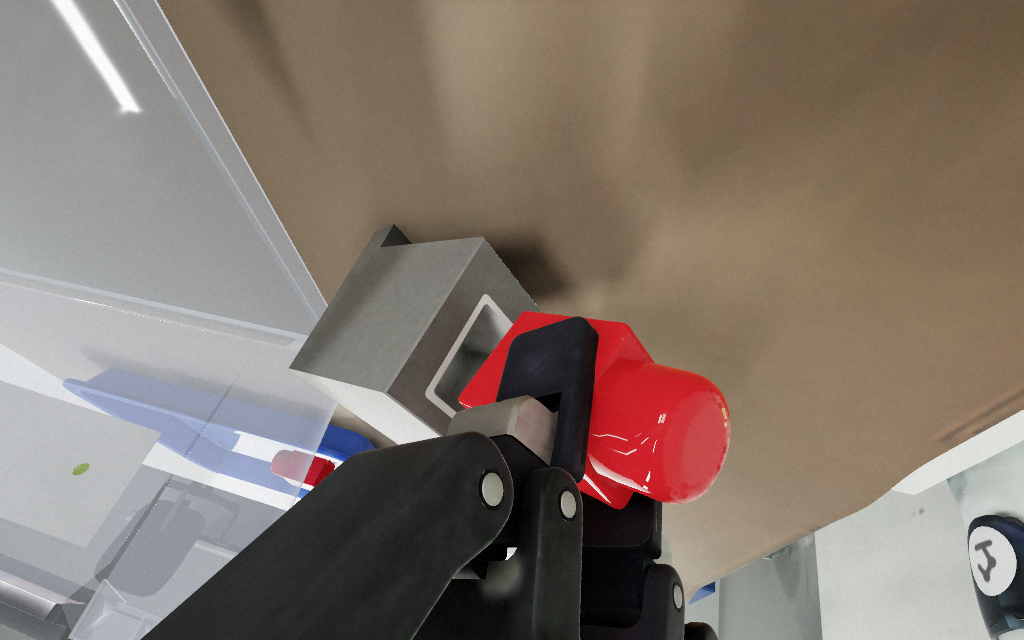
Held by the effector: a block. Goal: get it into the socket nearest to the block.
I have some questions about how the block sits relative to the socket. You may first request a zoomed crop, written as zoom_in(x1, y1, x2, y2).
zoom_in(290, 50, 880, 640)
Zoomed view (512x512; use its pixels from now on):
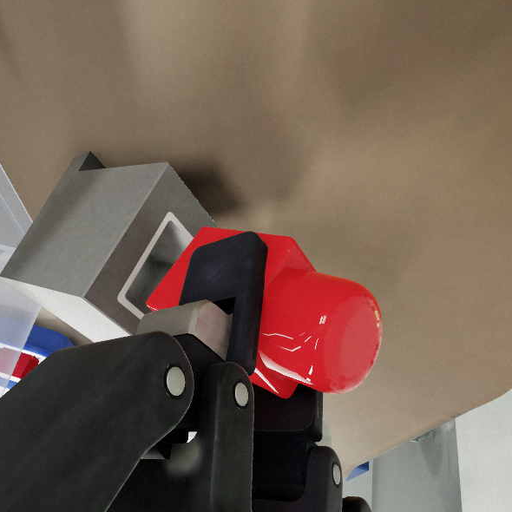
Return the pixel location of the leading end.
(203, 292)
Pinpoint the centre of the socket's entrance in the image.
(174, 281)
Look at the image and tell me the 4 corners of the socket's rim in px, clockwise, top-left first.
(170, 218), (214, 269), (177, 342), (123, 296)
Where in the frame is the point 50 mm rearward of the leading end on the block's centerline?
(333, 334)
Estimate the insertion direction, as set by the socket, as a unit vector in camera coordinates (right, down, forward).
[-0.73, -0.04, 0.68]
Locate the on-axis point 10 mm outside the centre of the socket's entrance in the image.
(194, 285)
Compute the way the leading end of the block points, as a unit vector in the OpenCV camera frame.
[-0.60, -0.09, 0.80]
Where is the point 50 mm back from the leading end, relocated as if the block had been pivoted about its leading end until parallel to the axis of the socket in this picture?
(352, 319)
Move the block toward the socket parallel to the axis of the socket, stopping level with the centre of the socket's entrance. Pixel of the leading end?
(166, 285)
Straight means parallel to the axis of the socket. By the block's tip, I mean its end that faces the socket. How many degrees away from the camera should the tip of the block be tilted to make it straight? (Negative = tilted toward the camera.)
-9.6°
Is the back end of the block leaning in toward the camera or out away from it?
toward
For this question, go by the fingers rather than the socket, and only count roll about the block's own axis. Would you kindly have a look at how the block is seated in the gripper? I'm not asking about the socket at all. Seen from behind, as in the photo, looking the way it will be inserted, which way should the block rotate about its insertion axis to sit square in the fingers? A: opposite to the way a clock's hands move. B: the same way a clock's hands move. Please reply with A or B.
A
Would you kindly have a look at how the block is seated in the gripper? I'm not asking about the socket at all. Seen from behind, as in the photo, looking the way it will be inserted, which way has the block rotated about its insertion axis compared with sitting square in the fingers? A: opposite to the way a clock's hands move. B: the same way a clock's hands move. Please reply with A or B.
B
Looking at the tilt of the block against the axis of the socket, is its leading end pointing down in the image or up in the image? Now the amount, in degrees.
Up, 4.8 deg
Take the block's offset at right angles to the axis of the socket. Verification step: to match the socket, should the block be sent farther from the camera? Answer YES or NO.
YES
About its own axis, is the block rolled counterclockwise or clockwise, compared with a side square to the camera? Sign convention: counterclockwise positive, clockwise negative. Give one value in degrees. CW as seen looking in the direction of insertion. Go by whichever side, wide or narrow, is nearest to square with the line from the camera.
-22.7
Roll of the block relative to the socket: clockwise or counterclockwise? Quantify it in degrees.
Clockwise, 3.0 deg
